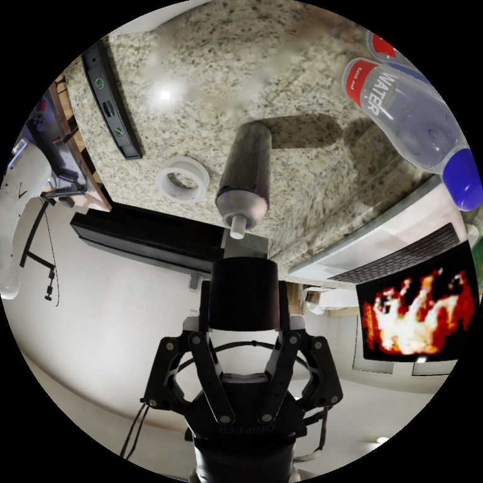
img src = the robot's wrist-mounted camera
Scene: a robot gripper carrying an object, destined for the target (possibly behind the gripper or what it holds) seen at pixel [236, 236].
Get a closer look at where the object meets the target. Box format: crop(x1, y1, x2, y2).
crop(190, 220, 300, 330)
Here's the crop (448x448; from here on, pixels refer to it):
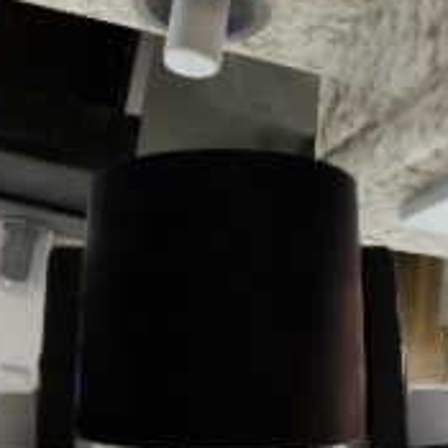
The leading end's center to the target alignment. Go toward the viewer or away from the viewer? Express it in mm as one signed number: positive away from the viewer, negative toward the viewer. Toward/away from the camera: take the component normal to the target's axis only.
-1.0
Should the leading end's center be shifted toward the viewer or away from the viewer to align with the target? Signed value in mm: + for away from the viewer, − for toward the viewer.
-1.0
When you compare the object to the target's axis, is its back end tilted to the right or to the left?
Right
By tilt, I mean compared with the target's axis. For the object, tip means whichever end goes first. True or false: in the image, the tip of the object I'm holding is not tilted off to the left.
False
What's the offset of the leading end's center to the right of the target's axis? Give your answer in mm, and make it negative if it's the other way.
9.6
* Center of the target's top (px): (191, 66)
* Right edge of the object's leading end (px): (352, 195)
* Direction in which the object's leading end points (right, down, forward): [0.02, -0.91, 0.42]
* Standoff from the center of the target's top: 25.2 mm
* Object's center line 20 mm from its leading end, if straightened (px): (209, 295)
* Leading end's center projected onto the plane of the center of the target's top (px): (237, 75)
